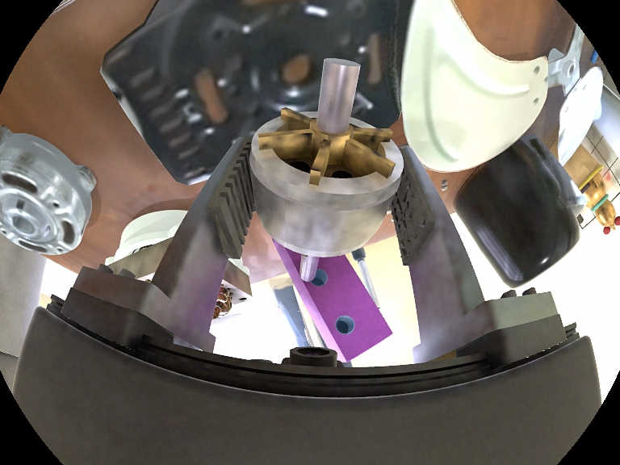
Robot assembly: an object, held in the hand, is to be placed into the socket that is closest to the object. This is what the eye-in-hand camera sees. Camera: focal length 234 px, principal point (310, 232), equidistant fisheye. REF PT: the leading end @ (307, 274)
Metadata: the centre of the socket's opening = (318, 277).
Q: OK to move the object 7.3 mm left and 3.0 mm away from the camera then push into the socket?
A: Not yet. That move goes the wrong way. Tilt the object's rear end 5.9° toward the camera, pivoting on its leading end. Shift the object 7.3 mm right and 3.0 mm away from the camera. Then slide it straight in.
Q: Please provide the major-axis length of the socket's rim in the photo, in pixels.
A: 18 px
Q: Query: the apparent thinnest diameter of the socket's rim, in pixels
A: 16 px
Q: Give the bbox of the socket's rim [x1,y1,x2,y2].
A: [309, 269, 326, 285]
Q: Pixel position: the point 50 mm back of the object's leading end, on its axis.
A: (315, 224)
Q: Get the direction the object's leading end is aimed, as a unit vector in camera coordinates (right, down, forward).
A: [-0.09, 0.60, 0.79]
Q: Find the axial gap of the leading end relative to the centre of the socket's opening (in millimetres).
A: 9.2 mm
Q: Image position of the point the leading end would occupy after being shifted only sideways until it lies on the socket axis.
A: (319, 272)
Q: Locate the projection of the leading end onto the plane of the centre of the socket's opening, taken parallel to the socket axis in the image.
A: (306, 279)
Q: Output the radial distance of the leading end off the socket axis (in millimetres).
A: 7.9 mm
